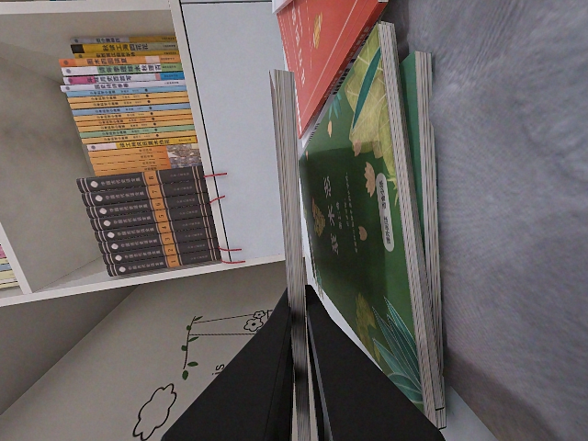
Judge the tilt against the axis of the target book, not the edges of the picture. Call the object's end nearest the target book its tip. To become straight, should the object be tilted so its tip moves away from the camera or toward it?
It should be tilted so its tip moves away from the camera.
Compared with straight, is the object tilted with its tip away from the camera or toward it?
It's tilted with its tip toward the camera.
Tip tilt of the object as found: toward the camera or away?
As found, the tip is tilted 8° toward the camera.
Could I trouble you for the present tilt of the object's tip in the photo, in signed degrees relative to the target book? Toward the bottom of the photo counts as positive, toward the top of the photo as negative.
+6°
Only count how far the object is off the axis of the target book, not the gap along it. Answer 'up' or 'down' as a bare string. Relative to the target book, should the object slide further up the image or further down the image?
up
